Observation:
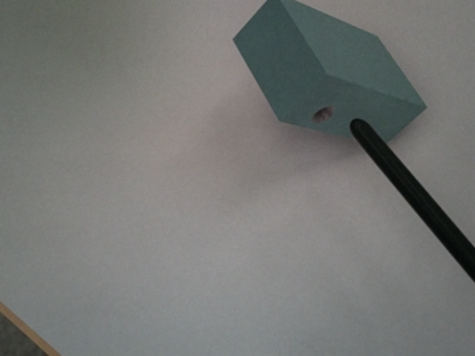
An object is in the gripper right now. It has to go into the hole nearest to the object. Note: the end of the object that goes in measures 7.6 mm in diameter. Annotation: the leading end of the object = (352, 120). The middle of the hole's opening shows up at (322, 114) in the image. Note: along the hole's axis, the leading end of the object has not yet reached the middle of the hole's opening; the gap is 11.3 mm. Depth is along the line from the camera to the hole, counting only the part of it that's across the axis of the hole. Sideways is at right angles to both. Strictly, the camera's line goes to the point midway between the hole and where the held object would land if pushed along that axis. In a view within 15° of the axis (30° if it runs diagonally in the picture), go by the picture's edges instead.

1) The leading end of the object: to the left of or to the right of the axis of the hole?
Right

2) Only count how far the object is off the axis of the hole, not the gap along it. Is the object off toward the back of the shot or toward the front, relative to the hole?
Toward the front

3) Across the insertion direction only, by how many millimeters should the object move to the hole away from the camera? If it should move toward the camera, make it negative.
+5.1 mm

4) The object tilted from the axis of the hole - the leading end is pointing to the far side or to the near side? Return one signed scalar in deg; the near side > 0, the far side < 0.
-1.9

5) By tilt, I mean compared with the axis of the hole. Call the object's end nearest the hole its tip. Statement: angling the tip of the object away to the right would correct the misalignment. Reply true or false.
true
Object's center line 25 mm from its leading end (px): (393, 168)
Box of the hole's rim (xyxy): [312, 107, 333, 122]
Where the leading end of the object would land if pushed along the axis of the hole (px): (338, 97)
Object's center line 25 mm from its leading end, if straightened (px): (386, 174)
